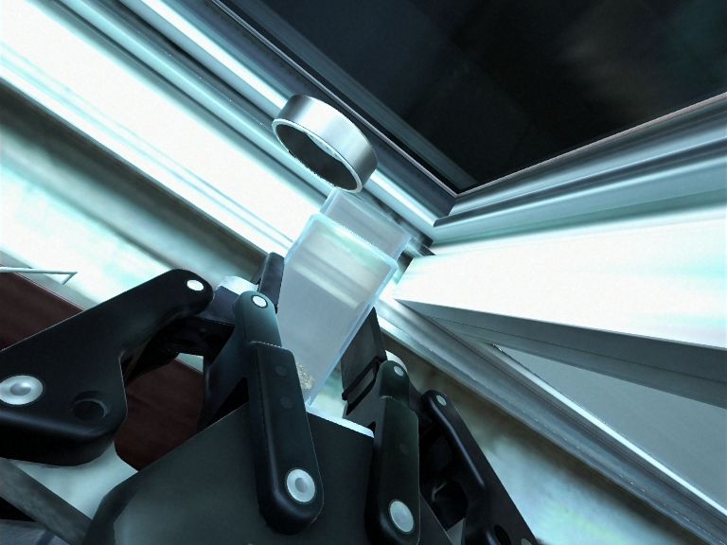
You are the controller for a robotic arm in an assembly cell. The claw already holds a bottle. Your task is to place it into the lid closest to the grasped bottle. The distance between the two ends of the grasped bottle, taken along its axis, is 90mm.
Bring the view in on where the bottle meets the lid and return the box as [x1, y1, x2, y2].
[170, 50, 510, 390]
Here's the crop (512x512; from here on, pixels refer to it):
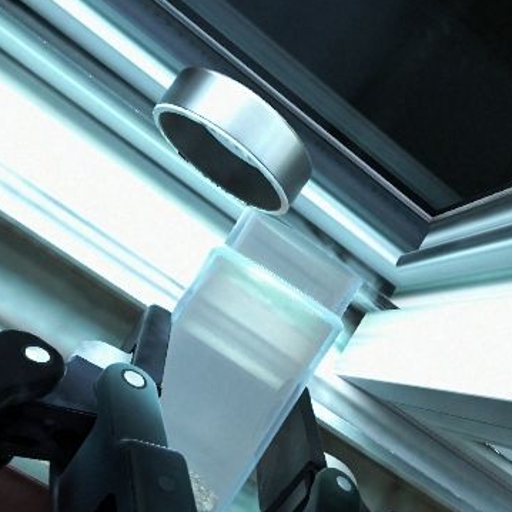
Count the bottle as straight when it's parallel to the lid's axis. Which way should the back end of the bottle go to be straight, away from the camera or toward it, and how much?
Toward the camera, 8.5 degrees.
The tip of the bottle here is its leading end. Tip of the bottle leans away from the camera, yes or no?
No
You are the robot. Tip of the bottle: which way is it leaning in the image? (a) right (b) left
b
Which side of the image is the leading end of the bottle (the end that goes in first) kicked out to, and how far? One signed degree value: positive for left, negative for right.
2.9°
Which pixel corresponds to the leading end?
(304, 245)
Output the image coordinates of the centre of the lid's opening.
(220, 164)
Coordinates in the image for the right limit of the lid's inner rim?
(280, 208)
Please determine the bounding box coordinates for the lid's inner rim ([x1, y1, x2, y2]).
[158, 111, 281, 211]
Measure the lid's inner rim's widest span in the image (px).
153 px
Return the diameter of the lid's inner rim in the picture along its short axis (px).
42 px
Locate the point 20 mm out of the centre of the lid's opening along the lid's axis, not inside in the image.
(179, 223)
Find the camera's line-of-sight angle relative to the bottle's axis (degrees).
84.2 degrees
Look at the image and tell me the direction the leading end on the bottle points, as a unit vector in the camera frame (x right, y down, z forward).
[0.53, -0.85, -0.04]
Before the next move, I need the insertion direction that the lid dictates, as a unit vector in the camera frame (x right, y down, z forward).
[0.55, -0.83, 0.11]
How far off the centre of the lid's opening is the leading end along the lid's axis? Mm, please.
5 mm
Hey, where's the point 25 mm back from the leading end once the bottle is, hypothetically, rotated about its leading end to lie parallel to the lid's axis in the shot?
(255, 319)
